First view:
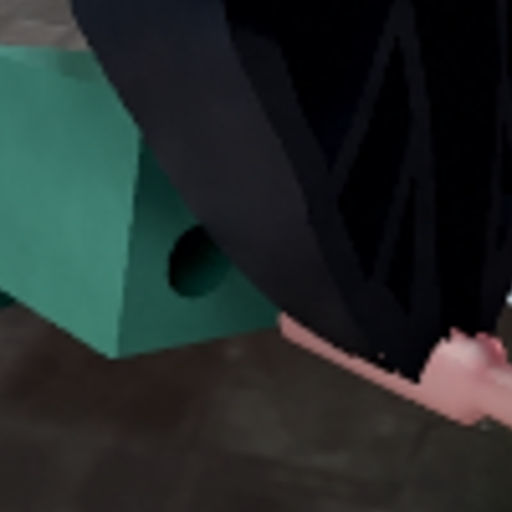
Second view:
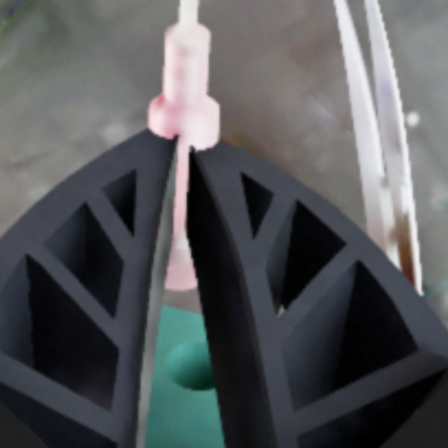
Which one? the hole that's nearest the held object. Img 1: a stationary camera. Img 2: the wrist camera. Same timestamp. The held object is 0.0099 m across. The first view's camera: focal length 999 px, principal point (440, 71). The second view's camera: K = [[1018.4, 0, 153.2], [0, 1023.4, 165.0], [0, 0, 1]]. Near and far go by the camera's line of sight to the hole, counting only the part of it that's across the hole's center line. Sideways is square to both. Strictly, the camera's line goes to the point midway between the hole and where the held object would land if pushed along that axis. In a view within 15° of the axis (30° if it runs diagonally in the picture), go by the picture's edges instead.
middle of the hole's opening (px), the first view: (200, 260)
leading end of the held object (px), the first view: (308, 305)
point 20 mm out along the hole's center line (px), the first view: (293, 303)
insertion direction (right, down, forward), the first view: [-0.74, -0.15, 0.65]
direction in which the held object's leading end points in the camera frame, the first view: [-0.76, -0.15, 0.63]
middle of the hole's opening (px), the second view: (198, 365)
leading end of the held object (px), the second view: (177, 269)
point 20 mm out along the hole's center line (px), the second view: (207, 270)
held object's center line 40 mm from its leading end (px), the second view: (187, 35)
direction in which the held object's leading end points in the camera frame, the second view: [-0.02, 0.83, 0.55]
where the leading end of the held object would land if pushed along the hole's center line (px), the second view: (171, 349)
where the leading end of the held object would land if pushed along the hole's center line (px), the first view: (229, 269)
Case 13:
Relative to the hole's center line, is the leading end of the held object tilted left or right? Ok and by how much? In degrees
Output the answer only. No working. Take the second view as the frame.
right, 1 degree
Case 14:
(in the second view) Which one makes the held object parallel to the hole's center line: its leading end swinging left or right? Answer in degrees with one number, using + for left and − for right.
1
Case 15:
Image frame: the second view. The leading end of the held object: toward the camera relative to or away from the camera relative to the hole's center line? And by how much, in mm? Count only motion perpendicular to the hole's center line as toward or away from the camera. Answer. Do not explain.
away, 3.0 mm
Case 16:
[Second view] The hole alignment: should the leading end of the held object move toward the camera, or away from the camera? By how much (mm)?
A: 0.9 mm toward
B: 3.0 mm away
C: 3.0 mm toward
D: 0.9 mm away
C
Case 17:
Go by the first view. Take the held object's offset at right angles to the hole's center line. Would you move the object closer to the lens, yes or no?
Yes
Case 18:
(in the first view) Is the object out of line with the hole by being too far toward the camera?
No
